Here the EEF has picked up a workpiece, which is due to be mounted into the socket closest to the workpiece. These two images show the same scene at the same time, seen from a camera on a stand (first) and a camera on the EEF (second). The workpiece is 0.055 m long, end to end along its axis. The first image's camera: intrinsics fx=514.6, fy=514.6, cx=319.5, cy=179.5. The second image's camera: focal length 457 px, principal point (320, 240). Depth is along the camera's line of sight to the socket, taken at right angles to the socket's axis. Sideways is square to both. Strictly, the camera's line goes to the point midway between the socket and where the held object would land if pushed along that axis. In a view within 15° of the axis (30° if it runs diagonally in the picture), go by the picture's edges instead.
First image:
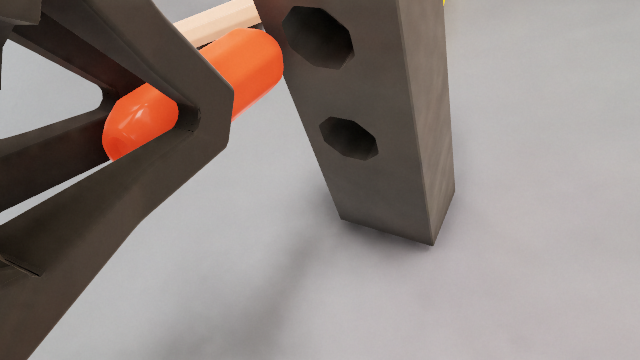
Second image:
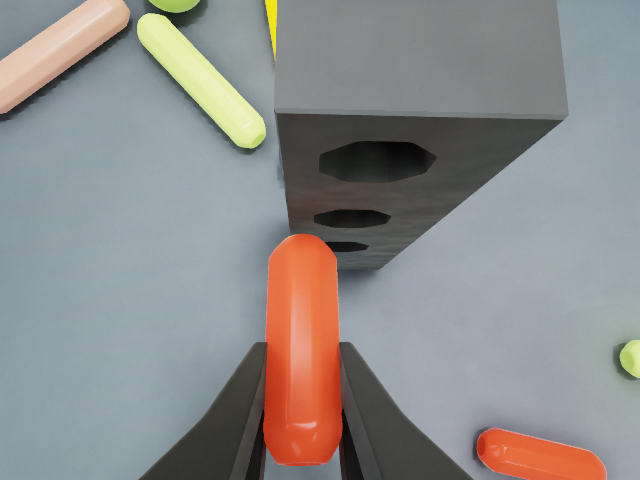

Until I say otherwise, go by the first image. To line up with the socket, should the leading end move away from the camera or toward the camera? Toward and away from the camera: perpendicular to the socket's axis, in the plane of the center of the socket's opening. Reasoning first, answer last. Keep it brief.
The first image: leading end at (265, 51), socket at (317, 39)
The second image: leading end at (302, 243), socket at (351, 219)
Let g be the gap along the axis, d the offset away from the first image's camera, and s the offset to the right in the first image
s ≈ -9.7 mm
In the first image it looks 10.9 mm out along the axis: 0.77 g + 0.64 d + 0.03 s = 10.9
In the second image it looks -13.4 mm across the axis (right is positive): -0.74 d + 0.67 s = -13.4
Solving: g = 6.8 mm, d = 9.3 mm
Answer: Toward
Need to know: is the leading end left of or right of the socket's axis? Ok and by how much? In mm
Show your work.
Leading end at (265, 51), socket at (317, 39)
Gap along the axis ≈ 6.9 mm
Pushed straight in, it lands at (277, 35)
Its miss has a component of 35.5 px left
Scale that way ≈ 3.65 px/mm
Offset = 35.5 / 3.65 = 9.7 mm
Answer: Left, 9.7 mm
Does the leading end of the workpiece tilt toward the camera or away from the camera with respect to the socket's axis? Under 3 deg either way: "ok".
Away
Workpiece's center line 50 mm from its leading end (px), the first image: (137, 142)
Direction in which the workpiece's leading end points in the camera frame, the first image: [0.48, -0.56, 0.68]
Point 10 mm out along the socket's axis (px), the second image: (351, 255)
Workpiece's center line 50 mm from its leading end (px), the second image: (302, 441)
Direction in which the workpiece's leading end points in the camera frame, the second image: [-0.02, -0.87, 0.50]
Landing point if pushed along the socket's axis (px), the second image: (303, 219)
